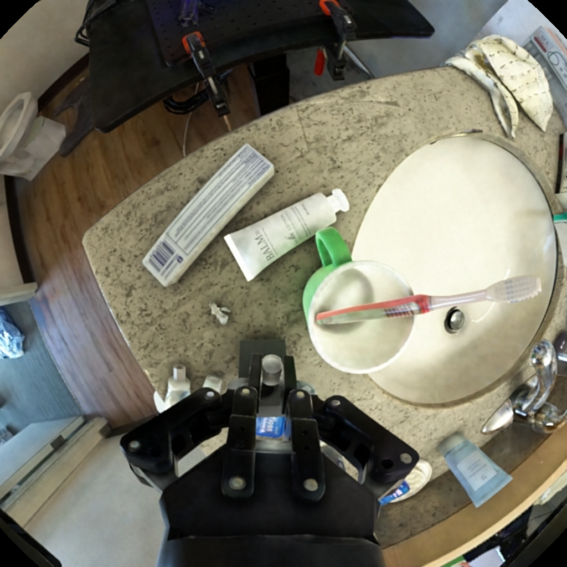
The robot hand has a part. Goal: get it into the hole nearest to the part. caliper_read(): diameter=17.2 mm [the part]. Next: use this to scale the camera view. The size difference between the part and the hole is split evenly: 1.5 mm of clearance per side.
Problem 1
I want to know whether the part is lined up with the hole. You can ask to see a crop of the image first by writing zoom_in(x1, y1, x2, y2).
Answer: zoom_in(220, 320, 320, 420)
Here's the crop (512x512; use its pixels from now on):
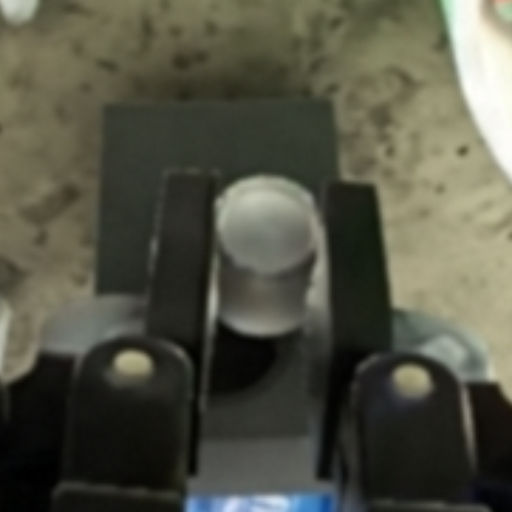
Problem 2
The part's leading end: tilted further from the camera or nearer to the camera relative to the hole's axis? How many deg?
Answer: 8.1° further
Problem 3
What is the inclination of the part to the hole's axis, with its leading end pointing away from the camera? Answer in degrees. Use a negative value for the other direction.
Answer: 8.1
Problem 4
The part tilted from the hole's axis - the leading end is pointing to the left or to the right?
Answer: Left
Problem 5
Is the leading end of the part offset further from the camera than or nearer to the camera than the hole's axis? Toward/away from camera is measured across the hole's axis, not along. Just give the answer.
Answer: Nearer
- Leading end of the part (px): (262, 280)
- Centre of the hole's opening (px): (213, 337)
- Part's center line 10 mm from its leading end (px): (266, 250)
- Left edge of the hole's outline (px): (145, 338)
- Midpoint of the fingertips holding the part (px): (266, 235)
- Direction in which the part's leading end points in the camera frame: [-0.09, 0.69, 0.72]
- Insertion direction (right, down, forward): [-0.03, 0.79, 0.62]
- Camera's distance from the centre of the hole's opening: 20.3 cm
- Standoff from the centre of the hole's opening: 19 mm
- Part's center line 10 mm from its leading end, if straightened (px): (262, 241)
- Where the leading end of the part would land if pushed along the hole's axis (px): (263, 343)
